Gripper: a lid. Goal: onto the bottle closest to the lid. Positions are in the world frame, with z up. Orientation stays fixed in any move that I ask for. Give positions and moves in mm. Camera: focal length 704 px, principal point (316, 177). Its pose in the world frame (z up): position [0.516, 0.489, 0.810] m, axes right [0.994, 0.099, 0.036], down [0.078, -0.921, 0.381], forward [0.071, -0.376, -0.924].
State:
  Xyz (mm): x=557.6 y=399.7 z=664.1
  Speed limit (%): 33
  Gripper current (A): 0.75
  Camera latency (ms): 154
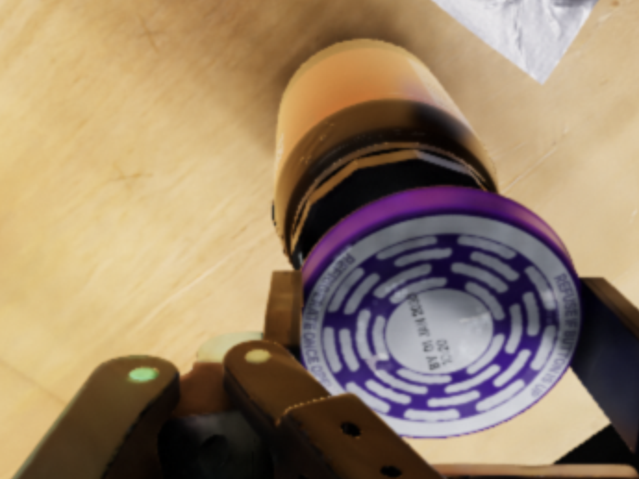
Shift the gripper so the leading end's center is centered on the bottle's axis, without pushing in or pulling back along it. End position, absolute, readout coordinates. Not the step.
x=554.5 y=397.9 z=664.1
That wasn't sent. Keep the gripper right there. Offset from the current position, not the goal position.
x=0.0 y=0.0 z=0.0
